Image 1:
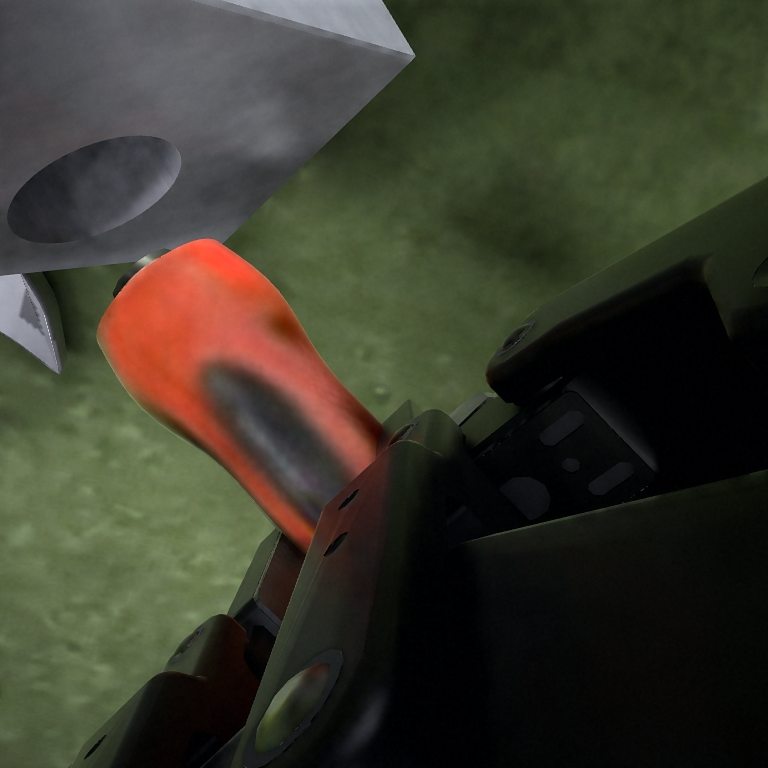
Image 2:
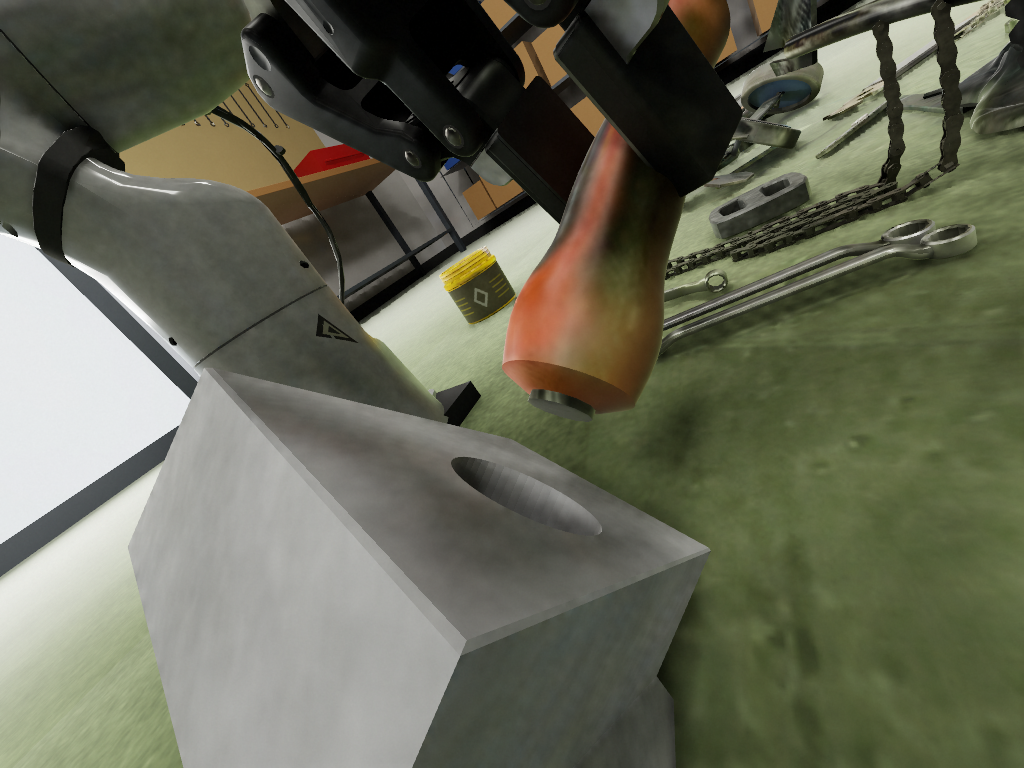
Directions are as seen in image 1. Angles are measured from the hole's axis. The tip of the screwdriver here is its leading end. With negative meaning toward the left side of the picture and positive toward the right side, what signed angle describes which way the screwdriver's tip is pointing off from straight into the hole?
-12.9°
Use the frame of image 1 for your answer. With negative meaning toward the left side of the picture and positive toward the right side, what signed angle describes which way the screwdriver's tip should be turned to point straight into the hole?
+12.9°
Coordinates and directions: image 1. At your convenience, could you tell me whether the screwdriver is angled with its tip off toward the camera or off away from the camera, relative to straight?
Away
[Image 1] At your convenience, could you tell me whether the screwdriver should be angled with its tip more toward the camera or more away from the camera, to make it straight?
Toward
